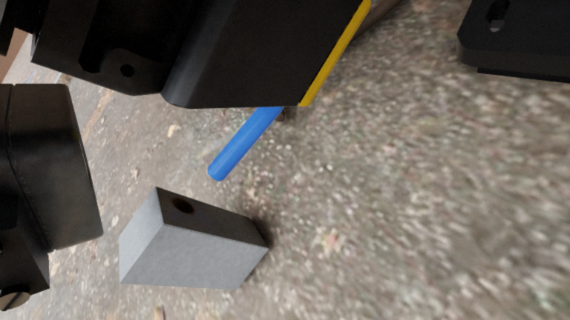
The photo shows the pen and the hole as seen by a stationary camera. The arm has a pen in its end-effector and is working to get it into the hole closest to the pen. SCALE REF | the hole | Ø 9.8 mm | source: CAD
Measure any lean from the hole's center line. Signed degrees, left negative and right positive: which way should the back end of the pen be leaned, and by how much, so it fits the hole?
-3°
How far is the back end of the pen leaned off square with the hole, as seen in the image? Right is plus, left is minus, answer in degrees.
3°
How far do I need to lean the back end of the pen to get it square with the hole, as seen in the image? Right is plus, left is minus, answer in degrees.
-3°
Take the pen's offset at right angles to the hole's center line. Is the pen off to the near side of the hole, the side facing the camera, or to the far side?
far
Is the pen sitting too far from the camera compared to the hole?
Yes
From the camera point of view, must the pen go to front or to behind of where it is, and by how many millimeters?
To front, 2.7 mm
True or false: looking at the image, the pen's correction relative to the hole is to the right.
False
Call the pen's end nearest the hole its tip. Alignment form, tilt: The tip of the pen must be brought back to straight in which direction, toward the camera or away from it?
The tip must be brought back 2° away from the camera.
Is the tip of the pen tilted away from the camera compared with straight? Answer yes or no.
no
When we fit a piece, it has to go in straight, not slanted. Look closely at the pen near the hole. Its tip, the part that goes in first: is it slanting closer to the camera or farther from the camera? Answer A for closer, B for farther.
A
